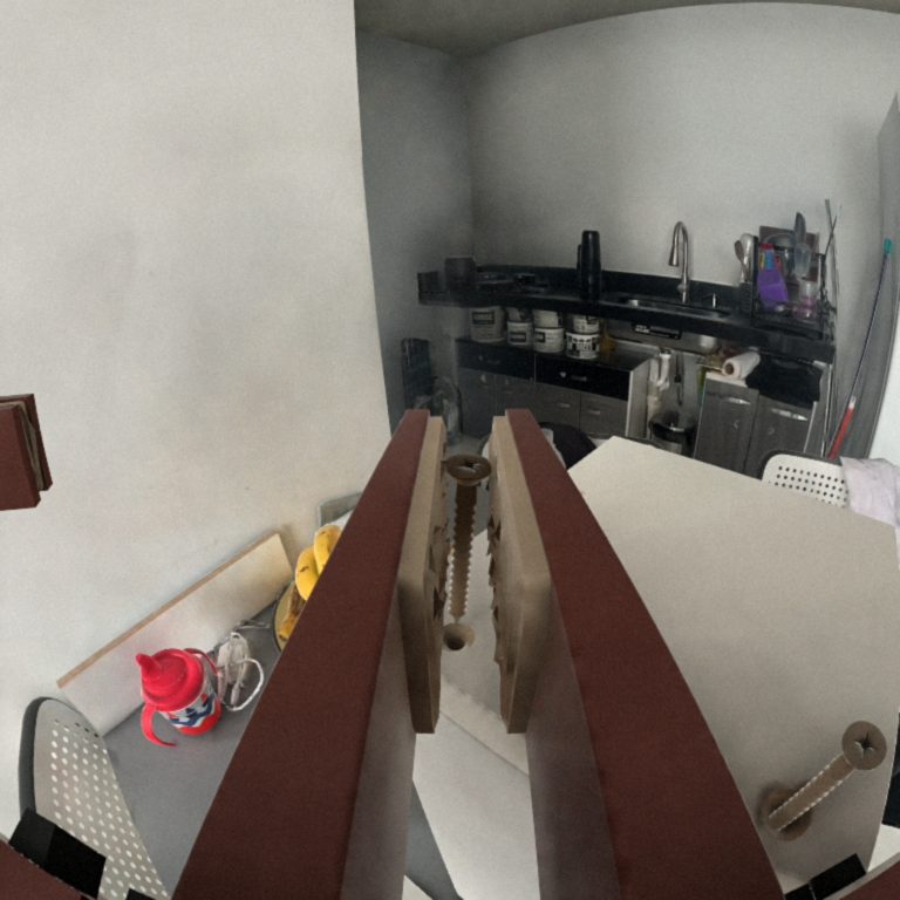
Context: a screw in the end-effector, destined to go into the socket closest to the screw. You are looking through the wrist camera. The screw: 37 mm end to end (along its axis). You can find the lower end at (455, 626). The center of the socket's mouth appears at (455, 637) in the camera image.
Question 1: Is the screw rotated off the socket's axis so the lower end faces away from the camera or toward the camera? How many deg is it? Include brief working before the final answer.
Lower end at (455, 626)
30 mm back along its center line: (465, 501)
If it were straight, that would be at (445, 498)
The difference has a component of 3.6 px toward the camera
At about 3.4 px/mm, that's 3.6 / 3.4 = 1.1 mm
Its back end leans asin(1.1 / 30) = 2° that way, so its lower end points away from the camera
So: 2° away

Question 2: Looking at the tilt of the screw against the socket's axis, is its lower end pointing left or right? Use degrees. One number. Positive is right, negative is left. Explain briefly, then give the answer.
Lower end at (455, 626)
30 mm back along its center line: (465, 501)
If it were straight, that would be at (445, 498)
The difference has a component of 20.3 px right
At about 6.38 px/mm, that's 20.3 / 6.38 = 3.2 mm
Its back end leans asin(3.2 / 30) = 6° that way, so its lower end points left
So: -6

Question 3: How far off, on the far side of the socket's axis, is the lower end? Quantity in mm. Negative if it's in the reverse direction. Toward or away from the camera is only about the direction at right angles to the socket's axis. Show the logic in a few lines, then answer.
Lower end at (455, 626), socket at (455, 637)
Gap along the axis ≈ 1.2 mm
Pushed straight in, it lands at (456, 630)
Its miss has a component of 6.8 px away from the camera
Scale that way ≈ 3.75 px/mm
Offset = 6.8 / 3.75 = 1.8 mm
So: 1.8

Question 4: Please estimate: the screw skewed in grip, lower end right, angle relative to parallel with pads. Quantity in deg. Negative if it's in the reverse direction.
-4
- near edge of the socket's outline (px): (456, 649)
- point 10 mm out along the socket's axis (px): (452, 601)
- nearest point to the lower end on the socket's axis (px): (454, 633)
